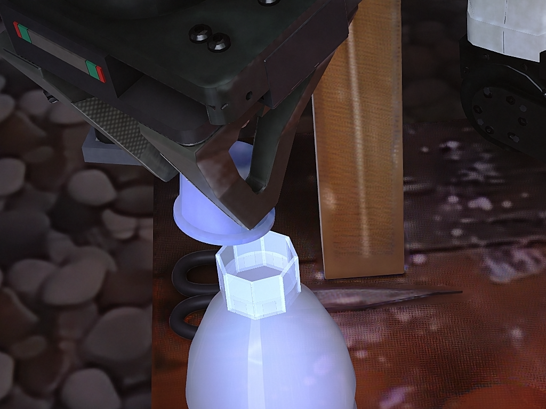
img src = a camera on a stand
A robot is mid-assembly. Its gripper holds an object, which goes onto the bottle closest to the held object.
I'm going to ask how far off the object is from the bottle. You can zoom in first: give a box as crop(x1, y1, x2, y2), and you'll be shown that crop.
crop(160, 80, 430, 350)
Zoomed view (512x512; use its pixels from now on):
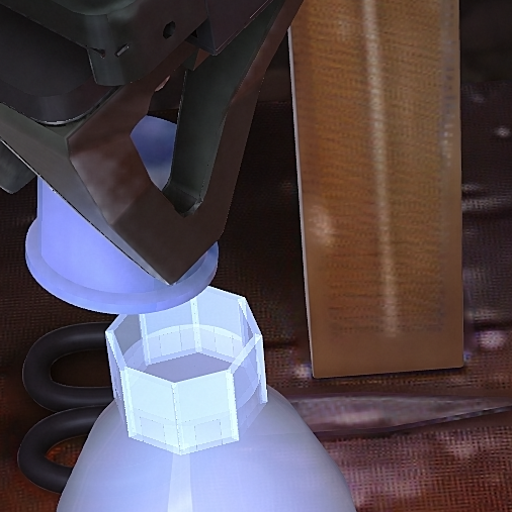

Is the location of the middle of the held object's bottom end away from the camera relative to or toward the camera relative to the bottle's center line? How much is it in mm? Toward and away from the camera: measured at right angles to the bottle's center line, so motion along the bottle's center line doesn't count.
away, 3.2 mm

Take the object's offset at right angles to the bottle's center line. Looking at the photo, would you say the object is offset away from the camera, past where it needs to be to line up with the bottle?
Yes

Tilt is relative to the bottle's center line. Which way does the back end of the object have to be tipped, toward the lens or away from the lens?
Toward the lens

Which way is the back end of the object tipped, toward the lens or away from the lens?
Away from the lens

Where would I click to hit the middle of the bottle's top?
(183, 333)

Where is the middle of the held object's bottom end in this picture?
(121, 255)

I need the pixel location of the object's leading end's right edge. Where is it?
(217, 255)

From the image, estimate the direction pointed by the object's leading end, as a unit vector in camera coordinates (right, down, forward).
[-0.07, 0.81, 0.59]

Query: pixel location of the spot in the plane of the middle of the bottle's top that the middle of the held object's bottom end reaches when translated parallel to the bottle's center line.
(130, 327)

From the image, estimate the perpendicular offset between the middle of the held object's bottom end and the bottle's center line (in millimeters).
9.6 mm
